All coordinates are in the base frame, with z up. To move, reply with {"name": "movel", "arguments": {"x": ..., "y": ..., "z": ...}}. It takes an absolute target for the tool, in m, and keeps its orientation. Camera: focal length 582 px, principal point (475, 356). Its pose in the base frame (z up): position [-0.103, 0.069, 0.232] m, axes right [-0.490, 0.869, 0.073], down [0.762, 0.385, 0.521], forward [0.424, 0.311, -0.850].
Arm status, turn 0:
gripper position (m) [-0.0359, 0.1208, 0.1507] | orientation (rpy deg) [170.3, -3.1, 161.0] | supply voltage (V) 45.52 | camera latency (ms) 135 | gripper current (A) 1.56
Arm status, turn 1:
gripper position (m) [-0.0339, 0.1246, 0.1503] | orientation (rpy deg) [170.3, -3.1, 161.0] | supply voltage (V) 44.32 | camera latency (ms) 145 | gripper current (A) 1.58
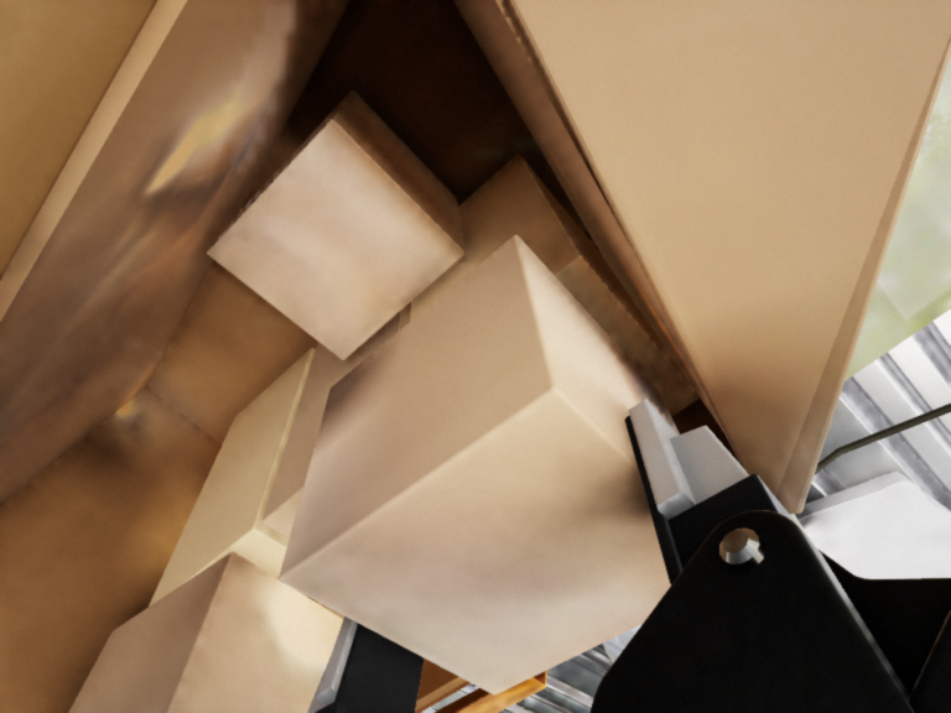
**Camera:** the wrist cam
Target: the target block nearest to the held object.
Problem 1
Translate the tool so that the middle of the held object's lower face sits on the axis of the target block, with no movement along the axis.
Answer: {"name": "movel", "arguments": {"x": -0.0375, "y": 0.1410, "z": 0.1503}}
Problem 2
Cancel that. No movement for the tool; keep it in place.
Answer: {"name": "movel", "arguments": {"x": -0.0339, "y": 0.1246, "z": 0.1503}}
